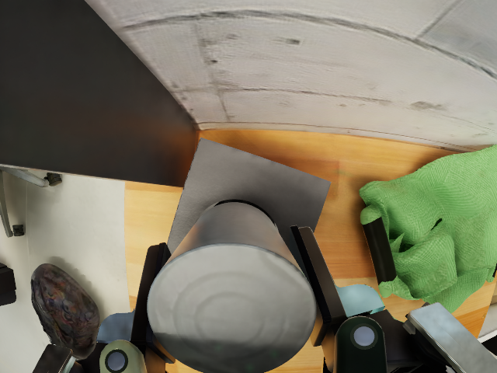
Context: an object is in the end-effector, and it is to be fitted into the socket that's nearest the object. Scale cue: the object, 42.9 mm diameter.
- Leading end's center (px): (234, 246)
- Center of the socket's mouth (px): (234, 244)
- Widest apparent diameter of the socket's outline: 90 px
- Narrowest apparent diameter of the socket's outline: 86 px
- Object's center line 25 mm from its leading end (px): (233, 267)
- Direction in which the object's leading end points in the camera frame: [-0.04, -0.08, 1.00]
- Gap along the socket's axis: 3.5 mm
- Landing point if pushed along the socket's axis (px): (235, 244)
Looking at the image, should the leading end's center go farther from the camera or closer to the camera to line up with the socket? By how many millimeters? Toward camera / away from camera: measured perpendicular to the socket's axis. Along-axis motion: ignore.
0.2 mm farther
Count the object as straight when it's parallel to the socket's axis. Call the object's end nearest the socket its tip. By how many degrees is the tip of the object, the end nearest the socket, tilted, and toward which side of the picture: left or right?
5.5° to the left
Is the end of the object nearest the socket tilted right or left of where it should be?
left
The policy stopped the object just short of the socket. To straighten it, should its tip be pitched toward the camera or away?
Its tip should be pitched away from the camera.
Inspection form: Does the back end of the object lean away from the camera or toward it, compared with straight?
The back end leans 2.2° away from the camera.
